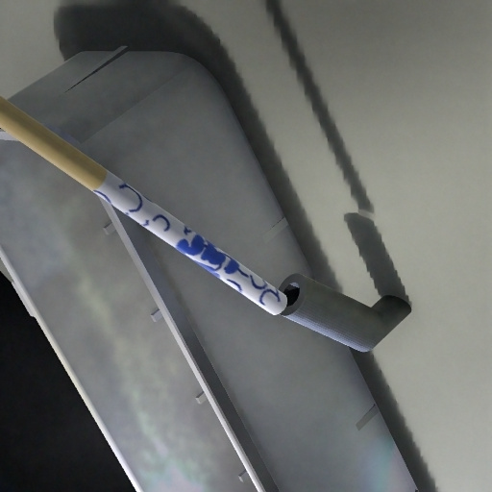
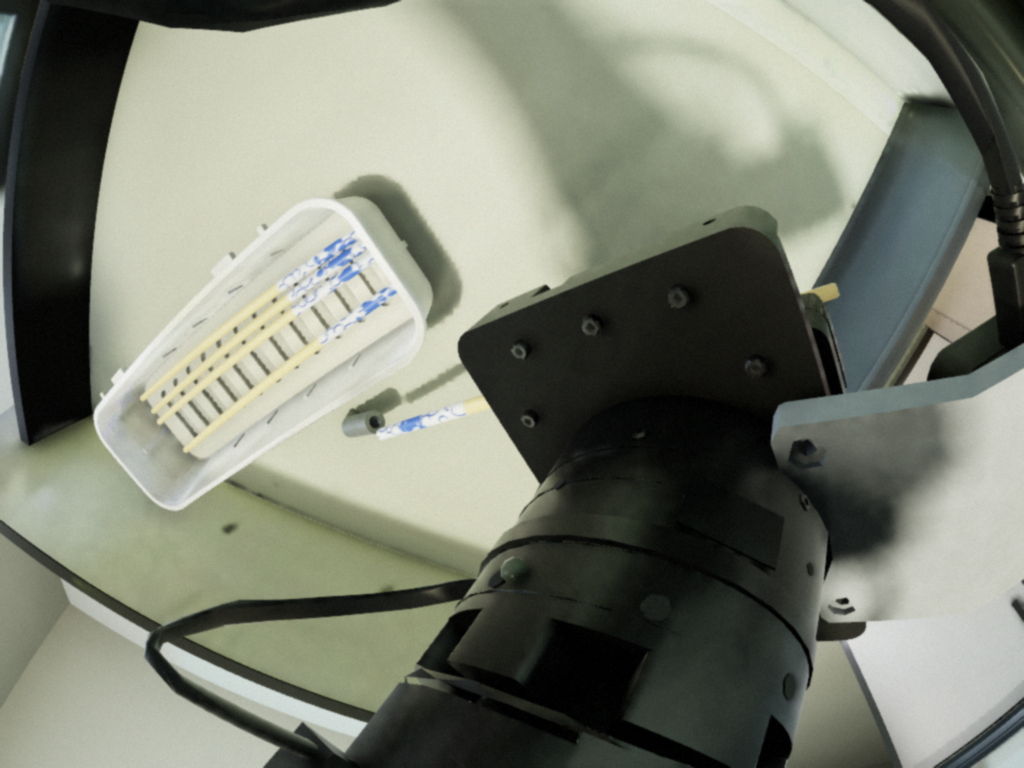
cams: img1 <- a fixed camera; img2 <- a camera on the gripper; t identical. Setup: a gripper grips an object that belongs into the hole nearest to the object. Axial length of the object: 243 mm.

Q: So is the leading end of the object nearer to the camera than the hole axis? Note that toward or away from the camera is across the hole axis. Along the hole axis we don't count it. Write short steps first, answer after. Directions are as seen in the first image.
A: The first image: leading end at (280, 305), hole at (290, 294)
The second image: leading end at (380, 434), hole at (375, 422)
Let g be the gap along the axis, d the offset away from the first image's camera, and s the offset downward in the first image
s ≈ 4.5 mm
In the first image it looks 1.4 mm out along the axis: 0.79 g + 0.61 d = 1.4
In the second image it looks 7.8 mm across the axis (down is positive): -0.92 d + 0.39 s = 7.8
Solving: g = 6.8 mm, d = -6.6 mm
=> Yes
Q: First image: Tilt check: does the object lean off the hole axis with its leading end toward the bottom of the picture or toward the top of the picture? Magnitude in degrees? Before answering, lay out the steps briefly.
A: Leading end at (280, 305)
50 mm back along its center line: (162, 224)
If it were straight, that would be at (152, 247)
The difference has a component of 25.2 px toward the top of the picture
At about 3.53 px/mm, that's 25.2 / 3.53 = 7.1 mm
Its back end leans asin(7.1 / 50) = 8° that way, so its leading end points toward the bottom of the picture
=> 8 degrees down
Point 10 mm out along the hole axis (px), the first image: (267, 283)
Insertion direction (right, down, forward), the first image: [0.74, 0.35, 0.58]
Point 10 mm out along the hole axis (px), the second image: (382, 420)
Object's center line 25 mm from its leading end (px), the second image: (405, 426)
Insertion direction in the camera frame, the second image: [-0.68, 0.16, 0.72]
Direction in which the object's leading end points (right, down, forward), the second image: [-0.74, 0.25, 0.62]
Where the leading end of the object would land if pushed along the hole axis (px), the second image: (375, 435)
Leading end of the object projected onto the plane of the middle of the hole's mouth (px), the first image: (296, 313)
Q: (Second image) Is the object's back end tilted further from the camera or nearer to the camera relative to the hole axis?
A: Further
